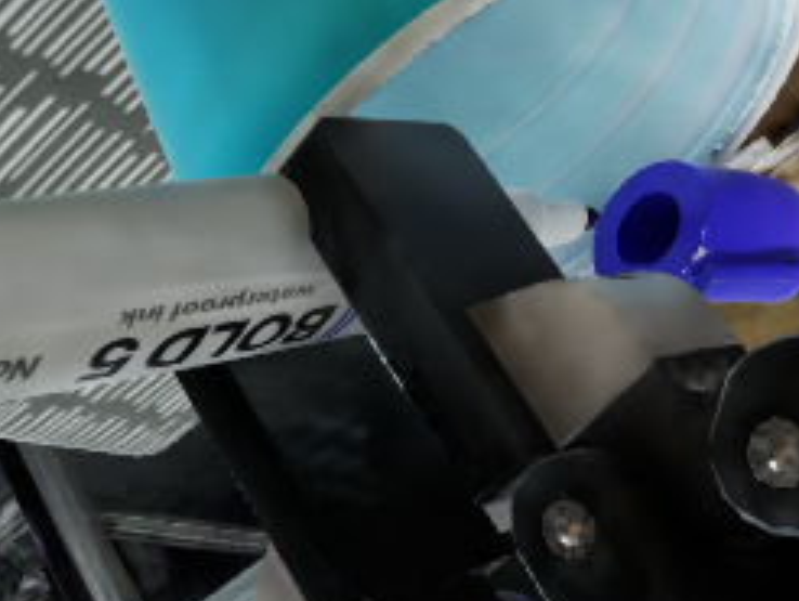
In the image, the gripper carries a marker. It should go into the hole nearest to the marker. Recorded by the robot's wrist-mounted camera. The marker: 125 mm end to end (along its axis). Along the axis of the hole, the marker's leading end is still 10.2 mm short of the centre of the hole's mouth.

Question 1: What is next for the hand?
Swing the marker's back end 5 degrees up in the image and 4 degrees away from the camera, pivoting on its leading end. Shift the marker 1.6 mm down in the image and 1.9 mm toward the camera. Then guide it straight in.
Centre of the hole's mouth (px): (648, 230)
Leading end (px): (598, 217)
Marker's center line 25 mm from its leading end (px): (499, 232)
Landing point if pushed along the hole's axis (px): (637, 218)
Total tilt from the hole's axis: 7 degrees
